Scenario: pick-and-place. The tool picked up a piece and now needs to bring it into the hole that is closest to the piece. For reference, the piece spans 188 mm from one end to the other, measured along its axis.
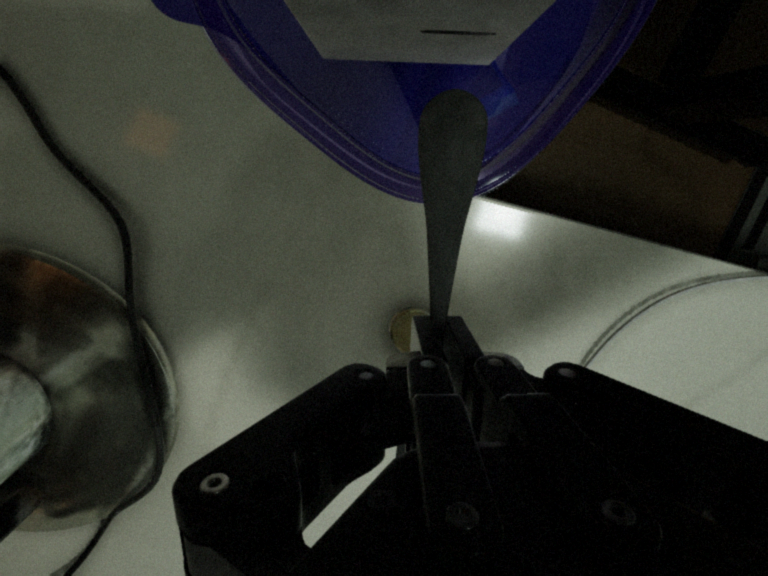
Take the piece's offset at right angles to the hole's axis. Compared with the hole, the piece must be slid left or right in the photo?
Left

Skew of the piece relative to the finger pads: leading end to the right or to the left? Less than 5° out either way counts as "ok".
ok

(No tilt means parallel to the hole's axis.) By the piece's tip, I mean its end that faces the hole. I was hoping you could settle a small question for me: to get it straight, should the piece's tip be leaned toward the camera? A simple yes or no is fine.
No

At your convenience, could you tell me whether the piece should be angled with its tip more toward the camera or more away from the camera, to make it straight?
Away

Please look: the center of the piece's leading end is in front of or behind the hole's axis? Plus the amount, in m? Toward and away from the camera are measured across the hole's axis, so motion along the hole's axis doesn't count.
0.0054 m in front

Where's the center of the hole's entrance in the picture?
(458, 32)

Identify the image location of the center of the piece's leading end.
(456, 88)

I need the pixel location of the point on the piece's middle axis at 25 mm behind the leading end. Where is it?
(449, 171)

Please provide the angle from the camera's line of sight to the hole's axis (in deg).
76

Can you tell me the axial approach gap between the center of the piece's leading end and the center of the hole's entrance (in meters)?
0.0169

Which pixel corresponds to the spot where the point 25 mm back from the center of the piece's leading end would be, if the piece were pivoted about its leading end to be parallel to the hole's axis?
(449, 171)
